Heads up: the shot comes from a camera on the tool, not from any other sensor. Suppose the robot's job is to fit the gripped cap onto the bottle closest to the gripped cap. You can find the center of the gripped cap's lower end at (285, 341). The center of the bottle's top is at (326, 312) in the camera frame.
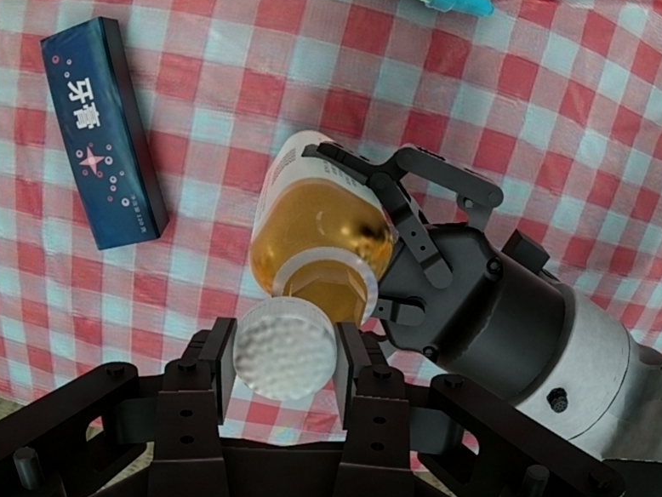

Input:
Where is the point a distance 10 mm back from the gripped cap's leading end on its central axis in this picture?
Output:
(284, 355)
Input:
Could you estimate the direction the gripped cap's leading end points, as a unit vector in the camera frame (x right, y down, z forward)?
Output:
[-0.02, -0.30, 0.95]
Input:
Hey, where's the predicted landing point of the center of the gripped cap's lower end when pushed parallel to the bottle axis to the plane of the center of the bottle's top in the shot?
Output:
(286, 324)
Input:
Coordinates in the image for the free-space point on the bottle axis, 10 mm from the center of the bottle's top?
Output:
(327, 327)
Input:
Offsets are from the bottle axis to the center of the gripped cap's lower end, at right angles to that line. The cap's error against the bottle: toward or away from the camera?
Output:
Away
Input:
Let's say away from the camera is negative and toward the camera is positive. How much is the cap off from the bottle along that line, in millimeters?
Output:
-4.9 mm
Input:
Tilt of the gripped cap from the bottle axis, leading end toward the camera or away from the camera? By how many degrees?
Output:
away, 7.6 degrees
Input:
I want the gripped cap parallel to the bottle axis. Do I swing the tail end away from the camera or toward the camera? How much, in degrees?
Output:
away, 7.6 degrees
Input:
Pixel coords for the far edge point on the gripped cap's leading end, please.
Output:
(287, 381)
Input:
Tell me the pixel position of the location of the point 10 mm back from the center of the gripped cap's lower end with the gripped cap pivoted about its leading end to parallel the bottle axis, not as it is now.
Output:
(284, 358)
